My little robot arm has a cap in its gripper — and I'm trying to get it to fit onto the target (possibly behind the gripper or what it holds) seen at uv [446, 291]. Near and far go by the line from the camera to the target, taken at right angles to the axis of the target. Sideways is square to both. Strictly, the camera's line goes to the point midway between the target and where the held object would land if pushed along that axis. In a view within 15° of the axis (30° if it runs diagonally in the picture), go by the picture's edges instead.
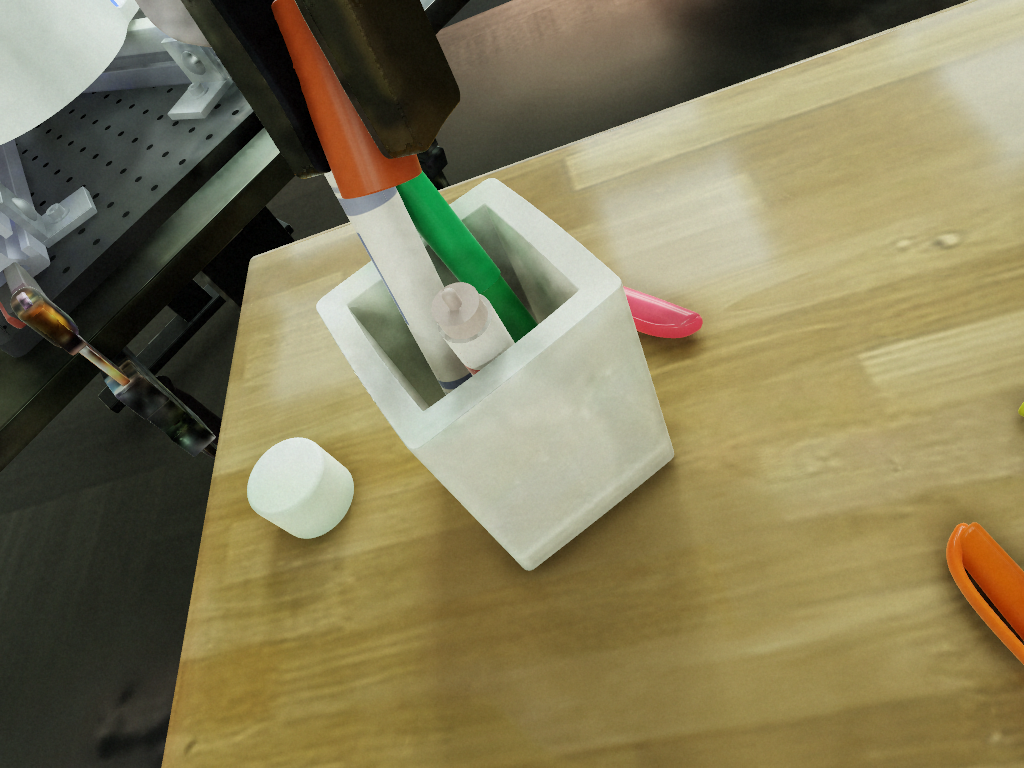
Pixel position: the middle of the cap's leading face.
(382, 185)
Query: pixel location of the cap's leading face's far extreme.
(376, 182)
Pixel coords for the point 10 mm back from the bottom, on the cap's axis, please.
(362, 131)
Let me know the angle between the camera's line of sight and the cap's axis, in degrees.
83
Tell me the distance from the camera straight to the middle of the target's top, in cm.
15.3 cm
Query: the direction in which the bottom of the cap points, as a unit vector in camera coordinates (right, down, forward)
[0.27, 0.86, 0.44]
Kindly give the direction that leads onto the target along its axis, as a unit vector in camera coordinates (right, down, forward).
[0.32, 0.53, 0.79]
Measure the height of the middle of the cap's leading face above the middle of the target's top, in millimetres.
31.6
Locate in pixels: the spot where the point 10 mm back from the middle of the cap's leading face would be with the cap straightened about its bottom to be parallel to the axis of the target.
(356, 142)
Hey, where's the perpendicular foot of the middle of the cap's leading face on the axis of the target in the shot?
(380, 185)
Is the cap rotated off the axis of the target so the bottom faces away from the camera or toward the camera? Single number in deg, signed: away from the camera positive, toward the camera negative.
-26
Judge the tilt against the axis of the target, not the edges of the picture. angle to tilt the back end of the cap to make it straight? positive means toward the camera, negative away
+26°
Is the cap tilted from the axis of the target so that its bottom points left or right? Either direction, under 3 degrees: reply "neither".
Left
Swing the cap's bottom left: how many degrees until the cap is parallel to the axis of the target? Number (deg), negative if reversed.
-12
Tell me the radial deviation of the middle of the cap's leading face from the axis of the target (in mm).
0.5
